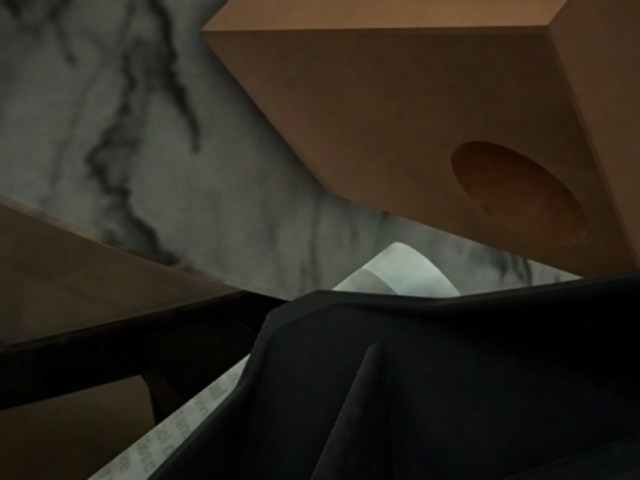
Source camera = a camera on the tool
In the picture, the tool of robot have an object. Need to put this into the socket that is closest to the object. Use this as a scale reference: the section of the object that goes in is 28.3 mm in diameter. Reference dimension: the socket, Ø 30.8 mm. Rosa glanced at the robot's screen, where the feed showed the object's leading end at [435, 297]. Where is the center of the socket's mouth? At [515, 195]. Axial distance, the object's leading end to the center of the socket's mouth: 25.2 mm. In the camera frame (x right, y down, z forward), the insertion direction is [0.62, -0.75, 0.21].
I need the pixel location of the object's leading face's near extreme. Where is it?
[448, 280]
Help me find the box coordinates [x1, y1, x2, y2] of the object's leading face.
[390, 242, 484, 351]
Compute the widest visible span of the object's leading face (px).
139
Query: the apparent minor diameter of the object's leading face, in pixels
39
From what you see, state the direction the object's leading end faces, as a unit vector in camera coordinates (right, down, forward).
[0.79, -0.59, 0.20]
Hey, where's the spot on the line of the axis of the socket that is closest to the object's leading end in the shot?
[442, 291]
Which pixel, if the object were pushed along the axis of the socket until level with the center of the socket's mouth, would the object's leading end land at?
[504, 206]
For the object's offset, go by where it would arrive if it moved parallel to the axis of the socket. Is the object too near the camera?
No
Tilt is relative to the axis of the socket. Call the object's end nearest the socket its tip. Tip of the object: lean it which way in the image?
Left
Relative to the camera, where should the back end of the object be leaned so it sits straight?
Away from the camera
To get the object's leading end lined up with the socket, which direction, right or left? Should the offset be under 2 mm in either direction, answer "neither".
neither
